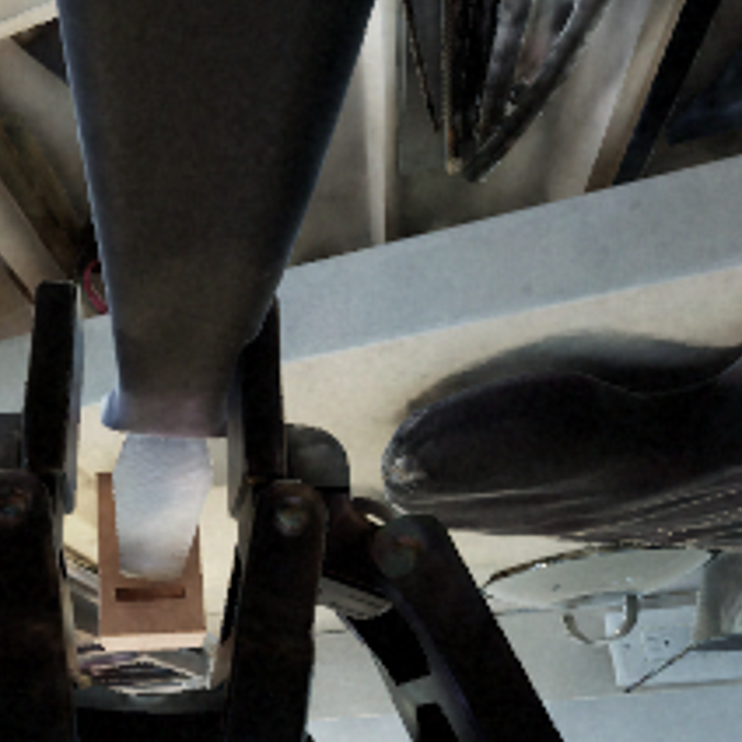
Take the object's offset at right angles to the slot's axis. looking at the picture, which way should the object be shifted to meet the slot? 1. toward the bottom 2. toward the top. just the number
1

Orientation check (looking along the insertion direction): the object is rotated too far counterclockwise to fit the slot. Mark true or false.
False
